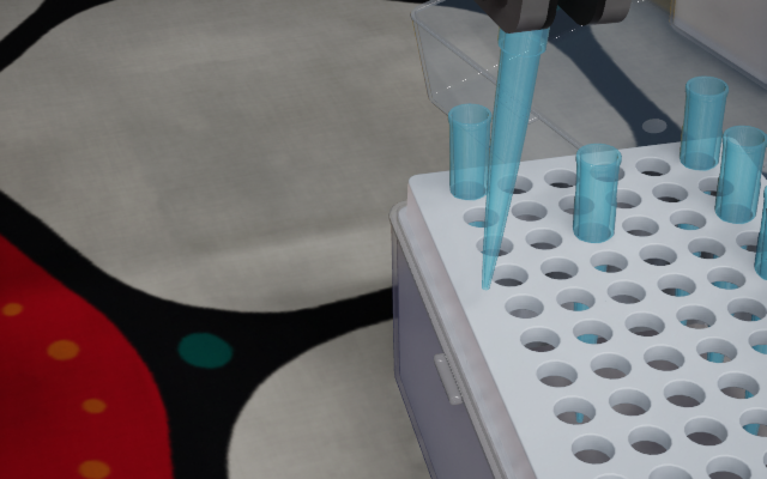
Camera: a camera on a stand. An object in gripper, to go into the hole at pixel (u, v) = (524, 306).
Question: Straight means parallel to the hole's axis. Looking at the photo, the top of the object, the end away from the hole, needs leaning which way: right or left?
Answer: left
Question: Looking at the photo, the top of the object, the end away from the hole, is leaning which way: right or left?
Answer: right
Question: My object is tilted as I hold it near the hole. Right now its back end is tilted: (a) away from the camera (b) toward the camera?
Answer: a
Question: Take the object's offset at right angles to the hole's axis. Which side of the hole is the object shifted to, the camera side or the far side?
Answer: The camera side, 5 mm.
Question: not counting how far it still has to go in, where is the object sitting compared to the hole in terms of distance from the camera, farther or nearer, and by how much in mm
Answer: nearer, 5 mm
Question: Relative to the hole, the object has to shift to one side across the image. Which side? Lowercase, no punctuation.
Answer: right
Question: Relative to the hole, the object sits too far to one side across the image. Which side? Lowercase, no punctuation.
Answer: left
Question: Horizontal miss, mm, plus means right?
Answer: -8 mm
